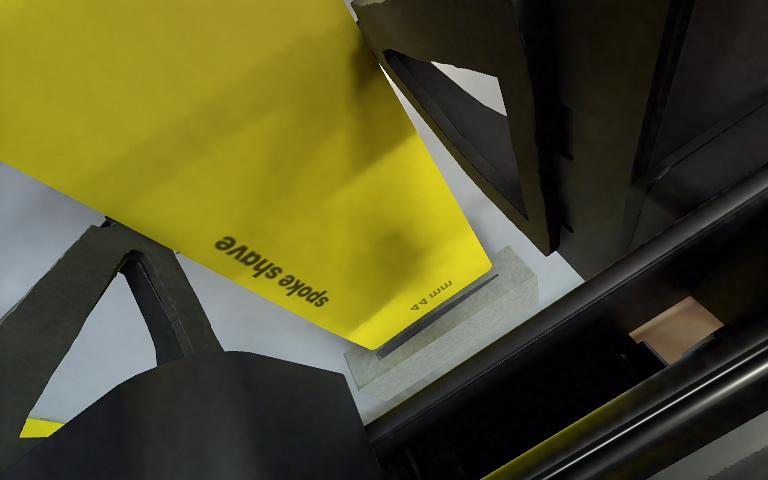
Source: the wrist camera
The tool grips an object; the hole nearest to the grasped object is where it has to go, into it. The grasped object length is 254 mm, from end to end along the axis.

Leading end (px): [431, 309]
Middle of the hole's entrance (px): [436, 314]
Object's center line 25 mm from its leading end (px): [411, 290]
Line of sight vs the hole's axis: 23 degrees
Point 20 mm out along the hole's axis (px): [426, 301]
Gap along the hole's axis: 8.6 mm
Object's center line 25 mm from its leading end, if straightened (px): [417, 291]
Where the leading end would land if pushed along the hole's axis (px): [435, 314]
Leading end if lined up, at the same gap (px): [432, 309]
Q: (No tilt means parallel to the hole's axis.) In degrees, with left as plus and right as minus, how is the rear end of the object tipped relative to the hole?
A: +6°
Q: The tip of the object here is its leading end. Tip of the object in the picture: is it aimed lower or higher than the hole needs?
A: lower
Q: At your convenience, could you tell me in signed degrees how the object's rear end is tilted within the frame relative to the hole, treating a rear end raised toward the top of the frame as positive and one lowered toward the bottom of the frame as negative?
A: +2°
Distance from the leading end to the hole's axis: 0.2 mm
